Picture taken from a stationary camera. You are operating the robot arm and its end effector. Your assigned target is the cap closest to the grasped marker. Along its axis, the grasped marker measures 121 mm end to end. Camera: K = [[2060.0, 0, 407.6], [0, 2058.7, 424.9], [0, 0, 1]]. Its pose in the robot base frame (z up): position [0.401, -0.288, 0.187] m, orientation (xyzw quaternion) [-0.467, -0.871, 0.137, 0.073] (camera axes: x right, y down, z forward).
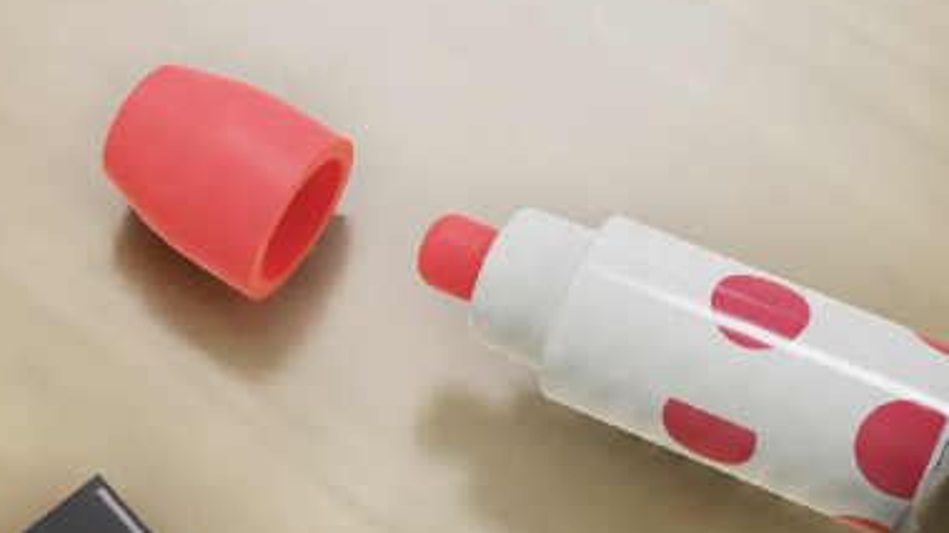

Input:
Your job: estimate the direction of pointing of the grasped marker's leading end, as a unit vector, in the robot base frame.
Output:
[0.11, -0.98, -0.14]

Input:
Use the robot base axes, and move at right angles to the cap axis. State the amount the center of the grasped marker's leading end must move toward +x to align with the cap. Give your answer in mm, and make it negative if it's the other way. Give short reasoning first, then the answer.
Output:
Move toward the bottom of the picture ≈ 4.2 mm, along [0.95, 0.00, -0.33]
Move away from the viewer ≈ 7.5 mm, along [-0.33, 0.00, -0.95]
x: 4.2 × 0.95 + 7.5 × -0.33 = 1.5 mm
=> +1.5

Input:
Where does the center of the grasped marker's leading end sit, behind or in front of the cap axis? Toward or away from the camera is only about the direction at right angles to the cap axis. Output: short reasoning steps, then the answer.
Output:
Leading end at (427, 243), cap at (301, 220)
Gap along the axis ≈ 13.0 mm
Pushed straight in, it lands at (306, 169)
Its miss has a component of 21.8 px toward the viewer
Scale that way ≈ 2.93 px/mm
Offset = 21.8 / 2.93 = 7.4 mm
=> In front

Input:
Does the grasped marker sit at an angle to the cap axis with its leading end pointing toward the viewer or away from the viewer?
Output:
Away

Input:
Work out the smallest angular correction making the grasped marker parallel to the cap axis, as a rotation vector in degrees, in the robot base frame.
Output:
[-8, 0, -7]

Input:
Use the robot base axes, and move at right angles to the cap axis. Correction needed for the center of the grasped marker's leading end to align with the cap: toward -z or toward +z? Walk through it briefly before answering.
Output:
Move toward the bottom of the picture ≈ 4.2 mm, along [0.95, 0.00, -0.33]
Move away from the viewer ≈ 7.5 mm, along [-0.33, 0.00, -0.95]
z: 4.2 × -0.33 + 7.5 × -0.95 = -8.5 mm
=> -z

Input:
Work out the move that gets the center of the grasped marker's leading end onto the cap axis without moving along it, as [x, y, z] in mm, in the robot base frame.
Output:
[1.5, 0.0, -8.4]

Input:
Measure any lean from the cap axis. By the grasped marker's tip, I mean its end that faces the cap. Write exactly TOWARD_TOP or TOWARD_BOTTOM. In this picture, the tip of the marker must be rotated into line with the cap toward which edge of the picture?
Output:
TOWARD_TOP

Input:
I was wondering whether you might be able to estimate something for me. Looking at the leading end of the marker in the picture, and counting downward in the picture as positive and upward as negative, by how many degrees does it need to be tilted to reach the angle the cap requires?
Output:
-9°
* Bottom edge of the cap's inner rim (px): (264, 281)
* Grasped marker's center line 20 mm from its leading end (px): (632, 326)
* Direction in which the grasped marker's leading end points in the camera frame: [-0.88, -0.38, 0.27]
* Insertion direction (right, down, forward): [-0.83, -0.53, 0.17]
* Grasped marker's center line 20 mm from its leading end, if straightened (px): (618, 361)
